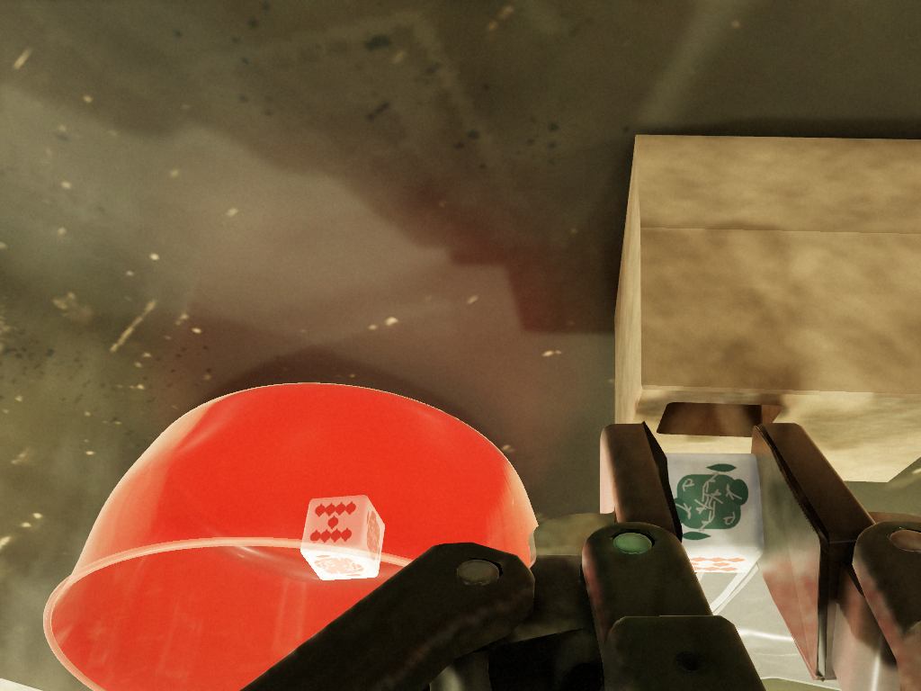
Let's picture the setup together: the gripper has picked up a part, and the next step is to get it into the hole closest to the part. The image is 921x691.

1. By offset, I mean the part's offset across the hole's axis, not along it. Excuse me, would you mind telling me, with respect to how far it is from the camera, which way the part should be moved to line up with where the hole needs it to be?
Nearer the camera
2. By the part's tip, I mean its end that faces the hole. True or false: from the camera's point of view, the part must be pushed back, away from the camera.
False
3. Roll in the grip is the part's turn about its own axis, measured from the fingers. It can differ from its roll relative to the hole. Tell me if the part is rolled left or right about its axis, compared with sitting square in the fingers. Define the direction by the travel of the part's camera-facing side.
left
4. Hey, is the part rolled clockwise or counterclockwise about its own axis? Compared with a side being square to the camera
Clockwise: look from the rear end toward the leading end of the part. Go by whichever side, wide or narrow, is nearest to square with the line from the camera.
clockwise
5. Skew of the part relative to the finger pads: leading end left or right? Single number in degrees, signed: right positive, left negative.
1.1
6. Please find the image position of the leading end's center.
[700, 464]
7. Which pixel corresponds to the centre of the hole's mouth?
[716, 420]
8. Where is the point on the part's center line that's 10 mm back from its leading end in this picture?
[703, 526]
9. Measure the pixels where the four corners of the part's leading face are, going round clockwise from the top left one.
[652, 450], [759, 451], [743, 478], [646, 477]
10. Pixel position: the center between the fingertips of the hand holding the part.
[698, 482]
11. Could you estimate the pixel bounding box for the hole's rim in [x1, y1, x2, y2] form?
[655, 401, 785, 437]
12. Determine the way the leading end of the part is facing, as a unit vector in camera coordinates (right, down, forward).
[0.03, -0.93, 0.37]
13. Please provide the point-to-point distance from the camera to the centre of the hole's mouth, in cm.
17.9 cm
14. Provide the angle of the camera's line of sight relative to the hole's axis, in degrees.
73.0
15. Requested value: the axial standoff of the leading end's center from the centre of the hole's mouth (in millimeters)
6.6
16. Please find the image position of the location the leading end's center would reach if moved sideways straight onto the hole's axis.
[718, 460]
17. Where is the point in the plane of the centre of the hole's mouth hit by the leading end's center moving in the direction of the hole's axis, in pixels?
[699, 425]
